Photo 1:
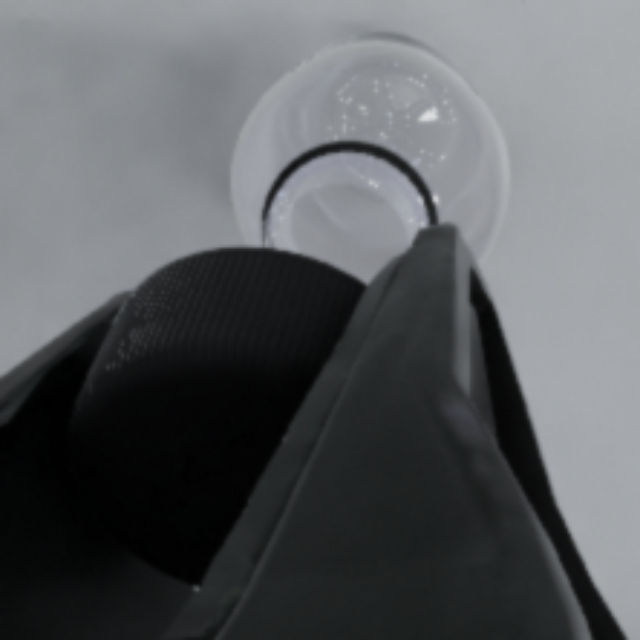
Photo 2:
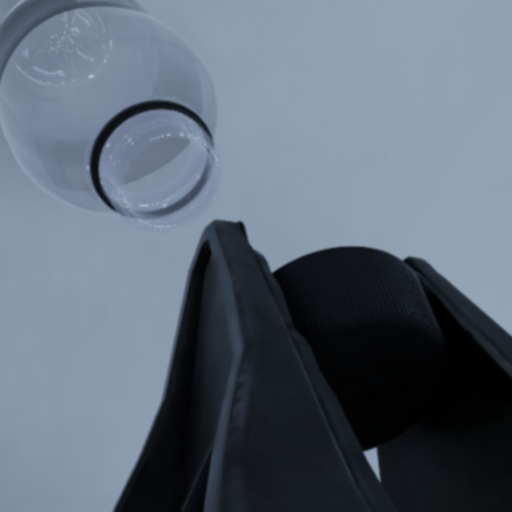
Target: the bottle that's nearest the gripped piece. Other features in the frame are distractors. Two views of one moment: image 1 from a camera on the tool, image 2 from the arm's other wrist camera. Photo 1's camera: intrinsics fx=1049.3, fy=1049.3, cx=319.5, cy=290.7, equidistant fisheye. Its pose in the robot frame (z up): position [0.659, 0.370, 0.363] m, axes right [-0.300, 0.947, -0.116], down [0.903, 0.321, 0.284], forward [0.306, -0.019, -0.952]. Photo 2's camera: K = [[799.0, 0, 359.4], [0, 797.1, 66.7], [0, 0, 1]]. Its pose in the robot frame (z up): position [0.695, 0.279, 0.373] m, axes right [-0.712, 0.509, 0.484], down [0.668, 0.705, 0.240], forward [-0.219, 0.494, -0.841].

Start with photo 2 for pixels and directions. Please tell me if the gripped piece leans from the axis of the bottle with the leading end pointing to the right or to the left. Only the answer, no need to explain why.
Right

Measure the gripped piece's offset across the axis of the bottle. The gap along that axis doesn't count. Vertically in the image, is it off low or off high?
High

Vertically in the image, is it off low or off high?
High

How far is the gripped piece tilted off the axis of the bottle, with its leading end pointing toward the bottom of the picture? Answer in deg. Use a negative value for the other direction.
-13

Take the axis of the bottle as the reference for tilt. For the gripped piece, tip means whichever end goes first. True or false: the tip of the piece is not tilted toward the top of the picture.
False
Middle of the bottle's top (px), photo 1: (341, 250)
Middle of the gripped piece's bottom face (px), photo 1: (267, 383)
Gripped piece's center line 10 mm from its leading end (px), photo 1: (245, 460)
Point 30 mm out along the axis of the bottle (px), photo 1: (320, 306)
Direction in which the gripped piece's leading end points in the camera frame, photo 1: [0.15, -0.58, 0.80]
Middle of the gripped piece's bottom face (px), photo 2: (331, 319)
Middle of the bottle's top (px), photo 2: (171, 182)
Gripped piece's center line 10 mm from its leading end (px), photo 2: (346, 370)
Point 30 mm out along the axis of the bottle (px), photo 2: (213, 236)
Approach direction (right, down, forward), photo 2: [-0.48, -0.24, 0.84]
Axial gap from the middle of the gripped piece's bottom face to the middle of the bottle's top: 74.1 mm
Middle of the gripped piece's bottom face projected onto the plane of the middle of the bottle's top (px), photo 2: (187, 159)
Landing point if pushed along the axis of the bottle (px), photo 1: (344, 211)

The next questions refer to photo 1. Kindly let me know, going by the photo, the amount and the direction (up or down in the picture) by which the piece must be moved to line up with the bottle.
Down, 6.4 mm

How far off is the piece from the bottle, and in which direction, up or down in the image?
6.4 mm up
